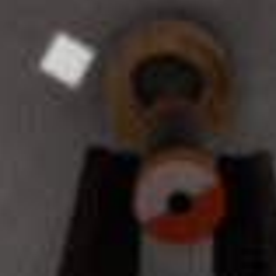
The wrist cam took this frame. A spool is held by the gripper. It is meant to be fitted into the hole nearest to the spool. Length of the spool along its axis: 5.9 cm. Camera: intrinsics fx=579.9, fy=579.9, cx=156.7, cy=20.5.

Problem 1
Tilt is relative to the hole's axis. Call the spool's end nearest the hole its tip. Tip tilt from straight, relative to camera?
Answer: 6° away from the camera.
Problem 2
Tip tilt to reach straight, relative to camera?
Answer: 6° toward the camera.
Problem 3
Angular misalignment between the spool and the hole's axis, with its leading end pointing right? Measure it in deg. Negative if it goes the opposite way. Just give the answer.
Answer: -1
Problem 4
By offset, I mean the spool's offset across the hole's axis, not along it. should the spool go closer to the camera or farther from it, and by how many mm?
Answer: closer to the camera, 2.0 mm
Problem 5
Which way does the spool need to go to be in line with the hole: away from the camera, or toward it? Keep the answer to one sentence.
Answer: It needs to go toward the camera.
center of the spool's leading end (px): (173, 126)
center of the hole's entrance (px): (166, 93)
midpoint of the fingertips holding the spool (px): (177, 182)
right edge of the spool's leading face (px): (203, 128)
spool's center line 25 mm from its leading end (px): (175, 151)
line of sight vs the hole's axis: 17°
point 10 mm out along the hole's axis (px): (166, 102)
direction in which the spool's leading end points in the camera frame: [0.01, -0.07, 1.00]
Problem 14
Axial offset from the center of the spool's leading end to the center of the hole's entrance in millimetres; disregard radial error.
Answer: Unclear from this far: about 11 to 32 mm. A closer look would settle it.
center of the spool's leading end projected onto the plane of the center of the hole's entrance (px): (174, 99)
